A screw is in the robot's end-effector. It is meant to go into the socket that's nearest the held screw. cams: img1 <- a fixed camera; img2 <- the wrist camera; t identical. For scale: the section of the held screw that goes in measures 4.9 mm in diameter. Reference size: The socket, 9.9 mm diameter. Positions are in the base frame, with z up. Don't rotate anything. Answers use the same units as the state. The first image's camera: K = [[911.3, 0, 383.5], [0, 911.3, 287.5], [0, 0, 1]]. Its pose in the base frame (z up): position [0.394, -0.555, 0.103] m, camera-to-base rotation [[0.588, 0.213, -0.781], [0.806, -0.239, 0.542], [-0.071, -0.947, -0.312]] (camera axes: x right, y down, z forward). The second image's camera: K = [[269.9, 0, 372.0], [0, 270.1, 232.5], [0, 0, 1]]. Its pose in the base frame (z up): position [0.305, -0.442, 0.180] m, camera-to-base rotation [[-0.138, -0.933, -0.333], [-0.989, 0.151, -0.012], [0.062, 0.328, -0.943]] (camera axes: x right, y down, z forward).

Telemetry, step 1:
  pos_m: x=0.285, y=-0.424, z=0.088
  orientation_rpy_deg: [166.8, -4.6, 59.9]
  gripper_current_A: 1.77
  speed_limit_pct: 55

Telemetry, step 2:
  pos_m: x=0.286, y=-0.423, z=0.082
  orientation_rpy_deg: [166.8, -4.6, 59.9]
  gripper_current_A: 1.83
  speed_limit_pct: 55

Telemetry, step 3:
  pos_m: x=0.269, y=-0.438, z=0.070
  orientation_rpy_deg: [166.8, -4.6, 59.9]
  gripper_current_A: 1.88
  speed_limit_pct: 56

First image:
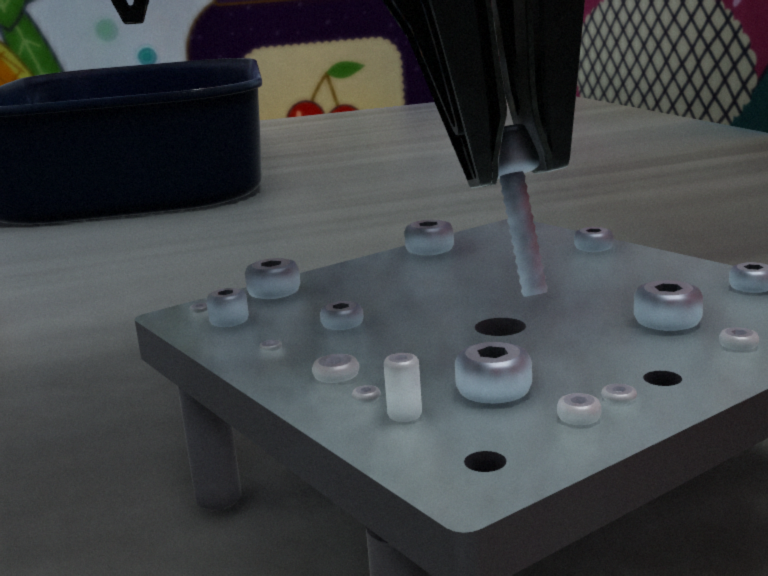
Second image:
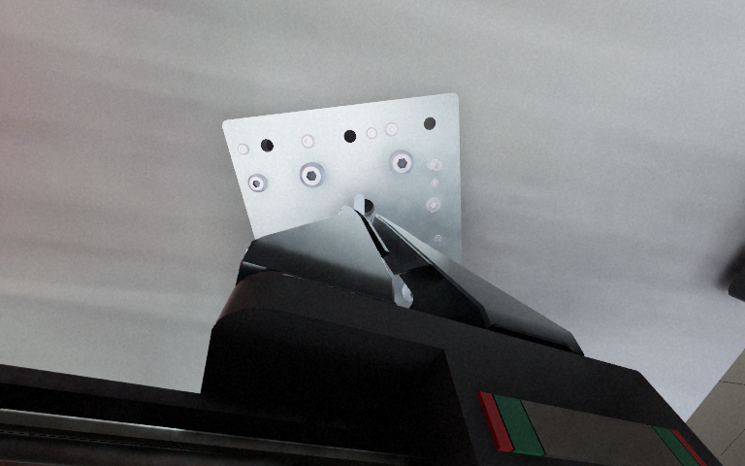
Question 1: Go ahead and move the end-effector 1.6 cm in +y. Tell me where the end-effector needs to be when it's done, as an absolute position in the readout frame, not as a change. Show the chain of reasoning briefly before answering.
Now at x=0.269, y=-0.438, z=0.070
Move by x=0.000, y=0.016, z=0.000
x: 0.269 + 0.000 = 0.269
y: -0.438 + 0.016 = -0.422
z: 0.070 + 0.000 = 0.070
So: x=0.269, y=-0.422, z=0.070

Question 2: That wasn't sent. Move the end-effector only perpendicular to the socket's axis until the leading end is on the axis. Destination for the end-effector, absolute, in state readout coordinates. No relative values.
x=0.261, y=-0.440, z=0.070

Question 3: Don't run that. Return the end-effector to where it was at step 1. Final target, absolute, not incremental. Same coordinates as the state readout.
x=0.285, y=-0.424, z=0.088
